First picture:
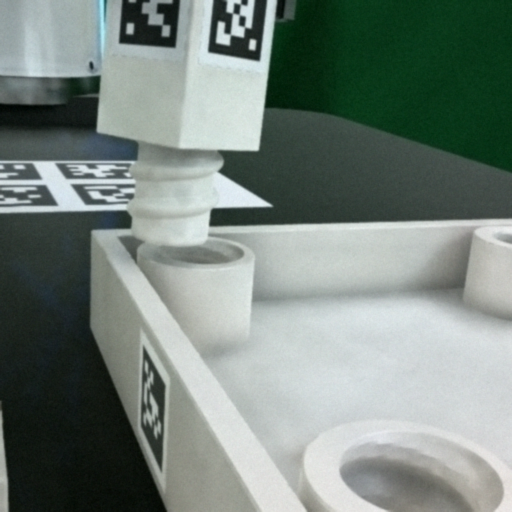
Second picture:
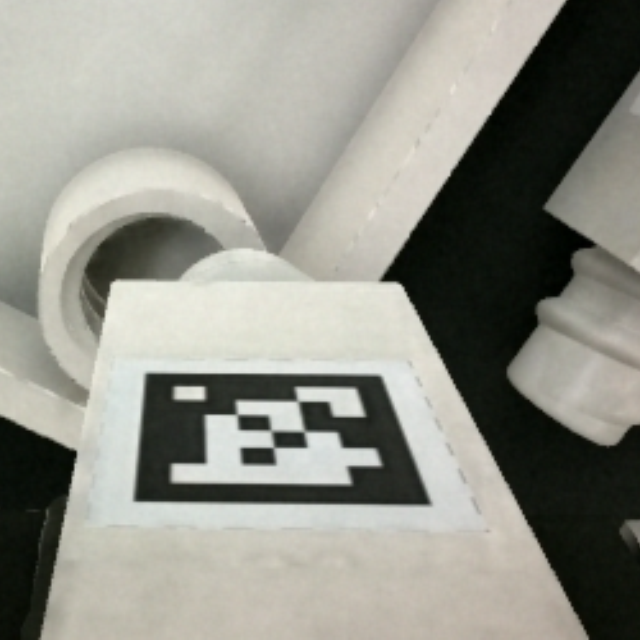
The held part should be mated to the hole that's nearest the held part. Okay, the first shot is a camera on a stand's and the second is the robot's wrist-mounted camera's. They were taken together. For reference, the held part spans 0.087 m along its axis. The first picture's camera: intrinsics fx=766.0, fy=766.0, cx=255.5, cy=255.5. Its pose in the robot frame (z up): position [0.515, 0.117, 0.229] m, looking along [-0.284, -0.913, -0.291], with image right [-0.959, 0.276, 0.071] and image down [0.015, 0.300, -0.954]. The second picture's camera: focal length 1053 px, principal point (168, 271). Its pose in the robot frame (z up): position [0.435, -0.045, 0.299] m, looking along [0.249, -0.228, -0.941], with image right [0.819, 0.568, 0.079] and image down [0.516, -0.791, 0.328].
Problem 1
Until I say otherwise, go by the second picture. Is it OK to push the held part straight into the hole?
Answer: Not yet. Tilt the held part's tail end 6° to the right, pivoting on its leading end. Shift the held part 11 mm to the left and 4 mm nearer to the camera. Then slide it straight in.
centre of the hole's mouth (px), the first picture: (201, 251)
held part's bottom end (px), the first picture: (169, 239)
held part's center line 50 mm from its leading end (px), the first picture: (188, 45)
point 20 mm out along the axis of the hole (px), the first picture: (204, 180)
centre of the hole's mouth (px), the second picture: (152, 297)
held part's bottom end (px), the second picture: (241, 318)
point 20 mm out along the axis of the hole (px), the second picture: (163, 357)
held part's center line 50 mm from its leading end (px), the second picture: (268, 542)
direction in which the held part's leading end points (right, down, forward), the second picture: [0.02, -0.34, 0.94]
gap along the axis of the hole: 5 mm
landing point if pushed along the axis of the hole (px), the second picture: (235, 304)
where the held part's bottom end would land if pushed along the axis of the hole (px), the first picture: (168, 257)
